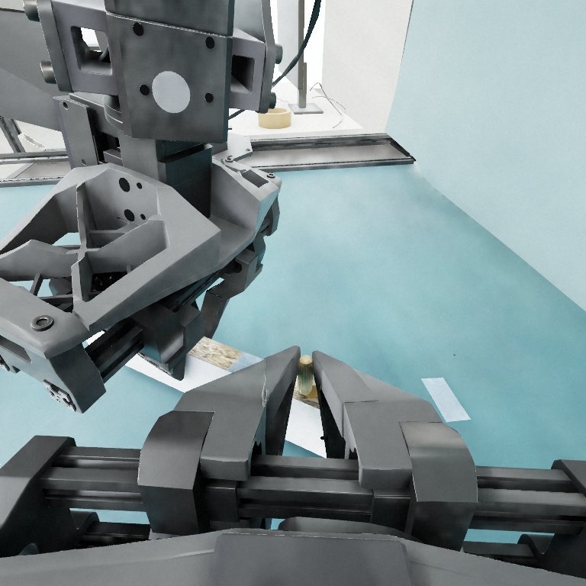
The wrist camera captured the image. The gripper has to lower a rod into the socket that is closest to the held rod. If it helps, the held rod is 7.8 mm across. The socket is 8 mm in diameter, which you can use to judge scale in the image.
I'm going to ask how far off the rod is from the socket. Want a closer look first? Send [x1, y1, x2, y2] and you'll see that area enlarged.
[250, 350, 350, 450]
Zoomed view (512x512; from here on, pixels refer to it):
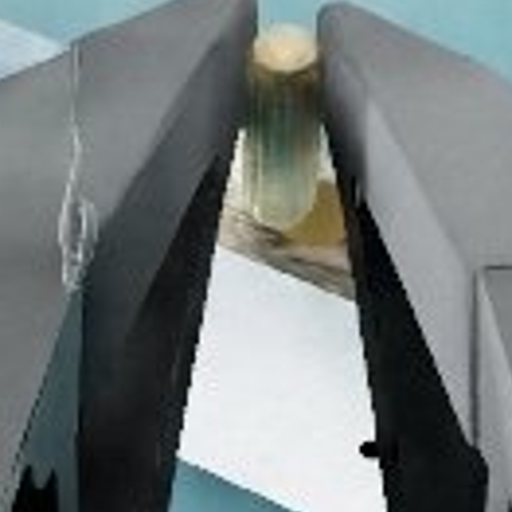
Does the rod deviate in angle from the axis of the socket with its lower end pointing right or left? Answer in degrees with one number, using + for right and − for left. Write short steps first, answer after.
Lower end at (278, 204)
20 mm back along its center line: (284, 79)
If it were straight, that would be at (283, 87)
The difference has a component of 0.1 px right
At about 10.36 px/mm, that's 0.1 / 10.36 = 0.0 mm
Its top leans asin(0.0 / 20) = 0° that way
So: 0
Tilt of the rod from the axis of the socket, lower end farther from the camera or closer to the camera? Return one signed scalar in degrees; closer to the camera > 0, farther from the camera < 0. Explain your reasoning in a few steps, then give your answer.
If it were straight, the rod would be seen about 33° from end-on
It's seen about 36° from end-on
Its top leans 36 - 33 = 3° farther from the camera, so its lower end points closer to the camera
So: +3
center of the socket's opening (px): (314, 213)
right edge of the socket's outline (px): (353, 216)
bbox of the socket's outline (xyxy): [275, 179, 353, 247]
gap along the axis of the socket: 1.2 mm
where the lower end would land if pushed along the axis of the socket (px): (278, 211)
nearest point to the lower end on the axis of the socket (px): (315, 206)
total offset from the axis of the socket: 3.8 mm
